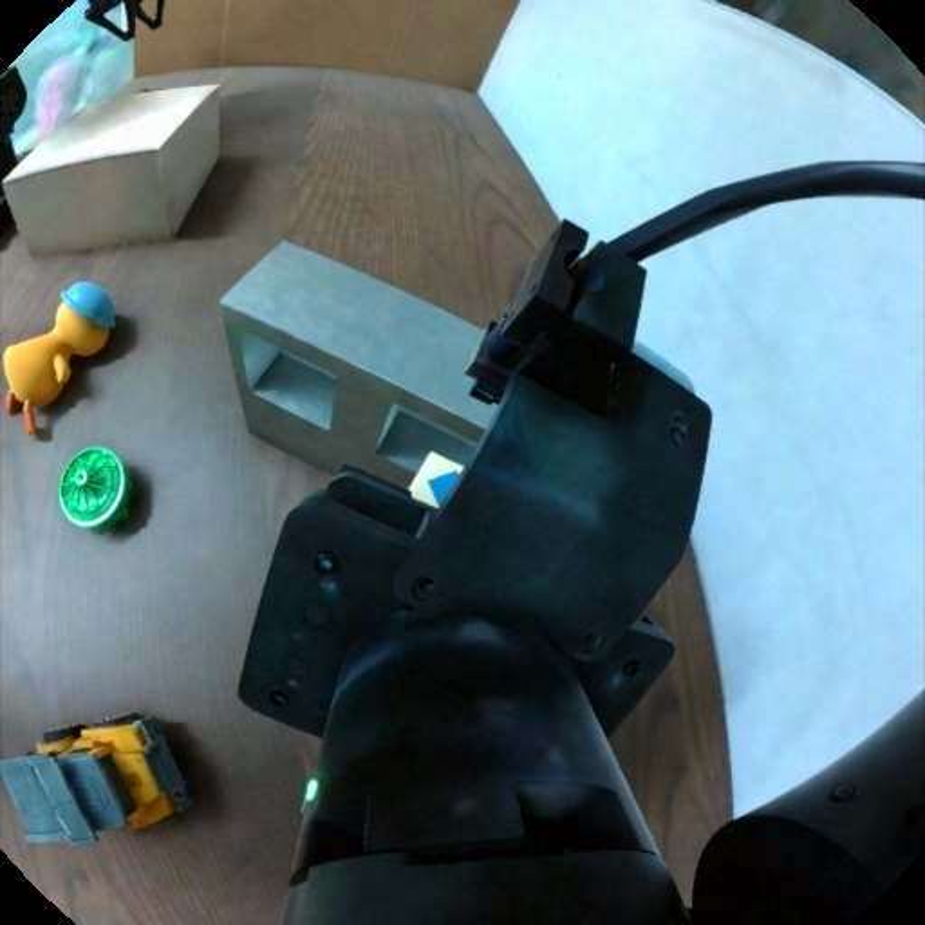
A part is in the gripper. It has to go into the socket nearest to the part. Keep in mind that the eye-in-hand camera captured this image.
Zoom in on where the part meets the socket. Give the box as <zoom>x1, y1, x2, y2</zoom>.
<zoom>340, 190, 770, 620</zoom>
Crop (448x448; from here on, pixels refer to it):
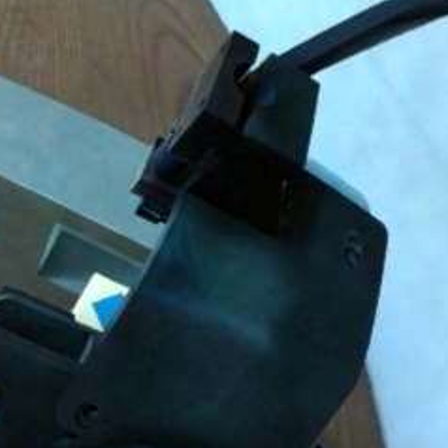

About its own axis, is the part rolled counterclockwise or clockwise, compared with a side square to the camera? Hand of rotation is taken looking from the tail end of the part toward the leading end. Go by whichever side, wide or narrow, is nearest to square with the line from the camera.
Clockwise

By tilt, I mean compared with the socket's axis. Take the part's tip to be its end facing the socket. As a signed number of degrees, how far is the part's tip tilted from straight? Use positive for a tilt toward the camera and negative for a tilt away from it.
+1.7°

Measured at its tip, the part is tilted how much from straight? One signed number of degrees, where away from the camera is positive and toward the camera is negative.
-1.7°

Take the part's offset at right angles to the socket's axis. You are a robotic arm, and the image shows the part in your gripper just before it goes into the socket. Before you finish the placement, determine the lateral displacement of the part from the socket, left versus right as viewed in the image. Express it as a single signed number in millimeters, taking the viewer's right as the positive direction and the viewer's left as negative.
+22.2 mm

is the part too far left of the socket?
no

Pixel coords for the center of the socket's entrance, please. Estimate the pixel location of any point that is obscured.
(96, 276)

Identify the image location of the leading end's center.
(133, 318)

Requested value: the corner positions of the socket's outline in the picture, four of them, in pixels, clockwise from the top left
(55, 221), (169, 277), (128, 318), (36, 274)

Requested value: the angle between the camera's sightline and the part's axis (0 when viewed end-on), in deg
66.4°

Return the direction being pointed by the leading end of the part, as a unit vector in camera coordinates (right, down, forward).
[0.32, -0.83, 0.46]

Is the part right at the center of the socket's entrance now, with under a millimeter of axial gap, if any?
No

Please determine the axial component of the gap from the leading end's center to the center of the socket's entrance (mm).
13.5 mm

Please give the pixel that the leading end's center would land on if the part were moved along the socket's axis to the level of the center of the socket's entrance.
(143, 292)
